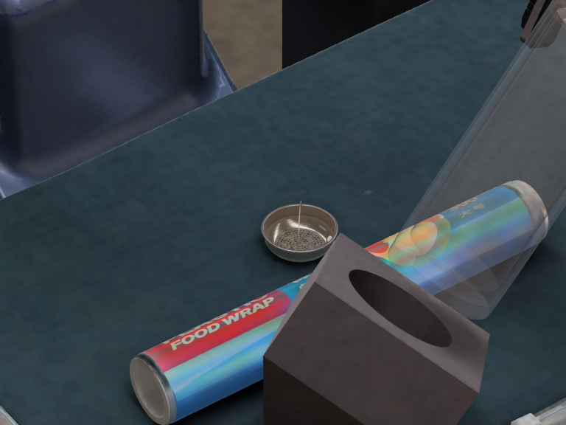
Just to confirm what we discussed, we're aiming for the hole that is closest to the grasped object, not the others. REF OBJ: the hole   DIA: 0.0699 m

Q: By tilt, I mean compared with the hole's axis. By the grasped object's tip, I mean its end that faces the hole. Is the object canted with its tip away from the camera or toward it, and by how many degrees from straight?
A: Tip away from the camera, 4°
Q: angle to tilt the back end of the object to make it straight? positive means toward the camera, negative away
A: -4°
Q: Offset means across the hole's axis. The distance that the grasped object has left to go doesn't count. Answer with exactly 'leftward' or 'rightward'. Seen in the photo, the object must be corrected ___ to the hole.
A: leftward
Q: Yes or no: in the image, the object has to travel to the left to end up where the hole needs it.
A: Yes
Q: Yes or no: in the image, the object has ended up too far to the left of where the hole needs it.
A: No
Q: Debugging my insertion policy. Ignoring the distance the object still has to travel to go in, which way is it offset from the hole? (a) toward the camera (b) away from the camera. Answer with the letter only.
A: a
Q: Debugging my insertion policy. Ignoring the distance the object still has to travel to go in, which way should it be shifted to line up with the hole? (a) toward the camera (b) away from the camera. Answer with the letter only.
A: b
